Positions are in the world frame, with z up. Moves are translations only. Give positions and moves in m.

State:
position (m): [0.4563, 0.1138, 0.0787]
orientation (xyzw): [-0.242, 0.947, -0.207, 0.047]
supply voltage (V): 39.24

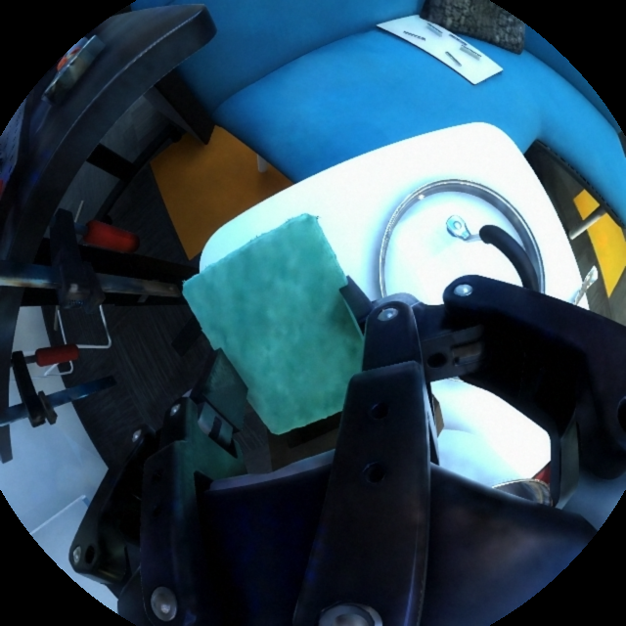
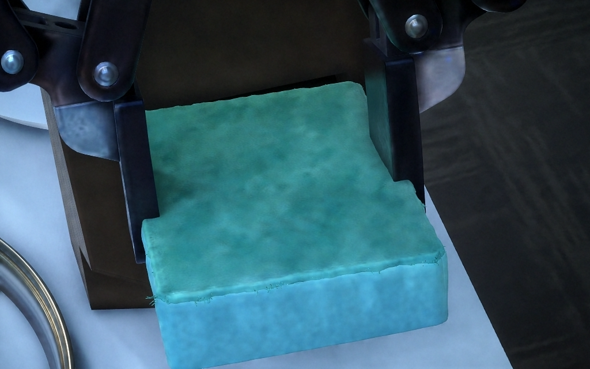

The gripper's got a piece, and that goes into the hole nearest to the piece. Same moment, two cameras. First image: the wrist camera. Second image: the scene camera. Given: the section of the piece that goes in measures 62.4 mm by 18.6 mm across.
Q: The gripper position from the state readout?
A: [0.4563, 0.1138, 0.0787]
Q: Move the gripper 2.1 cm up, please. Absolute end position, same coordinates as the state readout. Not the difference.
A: [0.4563, 0.1138, 0.0997]
